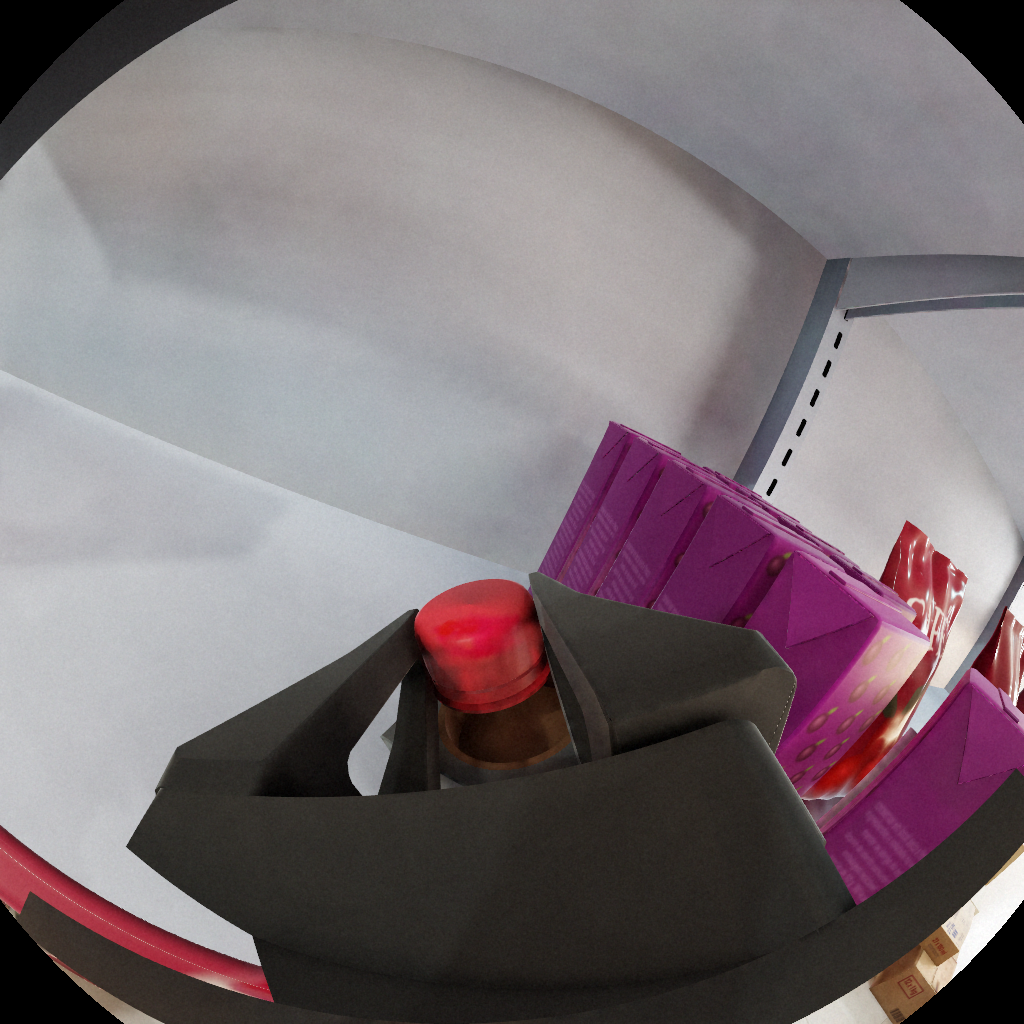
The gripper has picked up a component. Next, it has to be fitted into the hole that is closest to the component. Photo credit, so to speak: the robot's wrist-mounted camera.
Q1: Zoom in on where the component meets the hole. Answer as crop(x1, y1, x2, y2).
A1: crop(380, 530, 630, 780)
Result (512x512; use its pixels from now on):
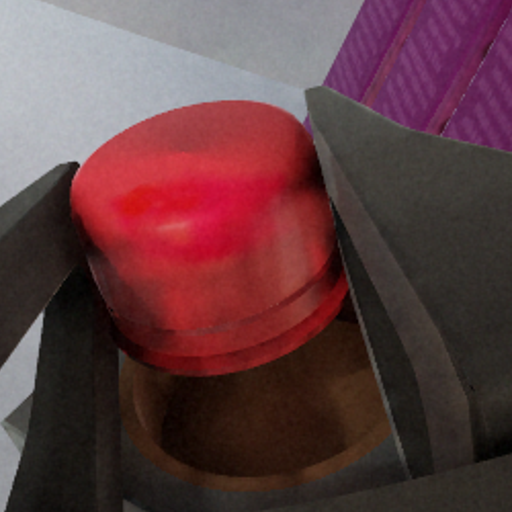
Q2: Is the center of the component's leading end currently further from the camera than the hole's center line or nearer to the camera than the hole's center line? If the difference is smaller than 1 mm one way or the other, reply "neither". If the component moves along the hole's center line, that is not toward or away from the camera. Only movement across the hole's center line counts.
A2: Further
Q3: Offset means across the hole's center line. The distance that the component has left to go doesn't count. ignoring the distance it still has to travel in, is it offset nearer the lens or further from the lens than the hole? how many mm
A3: further from the lens, 2 mm
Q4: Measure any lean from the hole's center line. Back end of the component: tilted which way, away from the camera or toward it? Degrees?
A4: Away from the camera, 5°
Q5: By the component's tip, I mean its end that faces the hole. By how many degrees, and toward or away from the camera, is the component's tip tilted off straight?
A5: 5 degrees, toward the camera.
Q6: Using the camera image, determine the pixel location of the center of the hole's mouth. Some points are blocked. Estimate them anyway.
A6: (270, 360)
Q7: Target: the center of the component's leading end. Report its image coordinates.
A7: (230, 290)
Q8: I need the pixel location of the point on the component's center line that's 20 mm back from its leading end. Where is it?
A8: (187, 159)
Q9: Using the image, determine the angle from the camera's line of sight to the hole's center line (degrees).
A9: 44°
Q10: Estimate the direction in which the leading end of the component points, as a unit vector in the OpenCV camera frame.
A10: [0.23, 0.93, 0.29]
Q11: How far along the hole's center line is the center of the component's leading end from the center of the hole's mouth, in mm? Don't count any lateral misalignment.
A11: 13 mm
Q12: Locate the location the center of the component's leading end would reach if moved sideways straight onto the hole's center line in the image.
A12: (247, 296)
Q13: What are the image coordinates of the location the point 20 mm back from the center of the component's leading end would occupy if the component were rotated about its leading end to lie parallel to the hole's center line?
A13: (186, 167)
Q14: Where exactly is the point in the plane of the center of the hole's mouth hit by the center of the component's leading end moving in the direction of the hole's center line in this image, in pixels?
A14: (254, 353)
